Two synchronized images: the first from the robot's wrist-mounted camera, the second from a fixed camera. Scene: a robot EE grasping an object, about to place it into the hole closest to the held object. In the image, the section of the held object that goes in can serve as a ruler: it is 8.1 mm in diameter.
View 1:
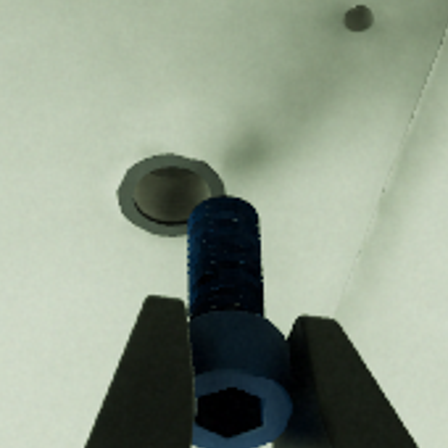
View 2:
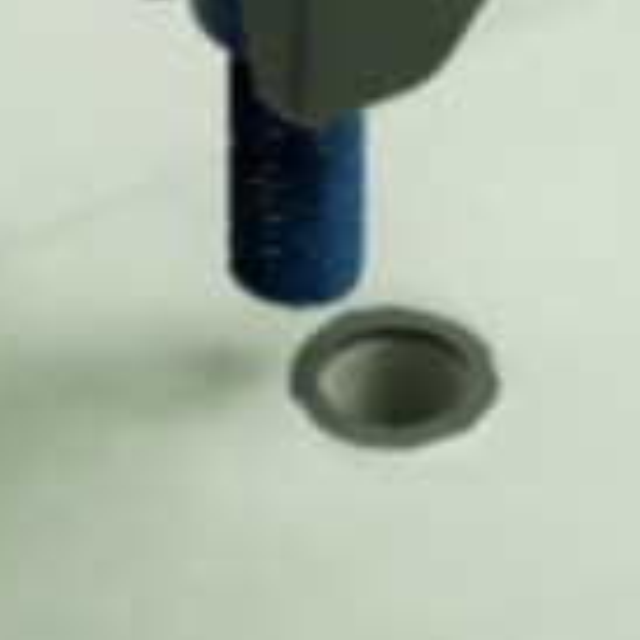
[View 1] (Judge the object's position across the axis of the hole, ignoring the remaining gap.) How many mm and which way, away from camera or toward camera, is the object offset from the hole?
2.1 mm toward the camera.
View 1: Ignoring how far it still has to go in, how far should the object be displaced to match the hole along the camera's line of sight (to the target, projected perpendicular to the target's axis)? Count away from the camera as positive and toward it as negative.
+2.1 mm
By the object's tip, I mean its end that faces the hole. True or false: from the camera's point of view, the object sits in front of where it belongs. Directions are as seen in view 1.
True
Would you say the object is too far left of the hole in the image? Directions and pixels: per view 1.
No
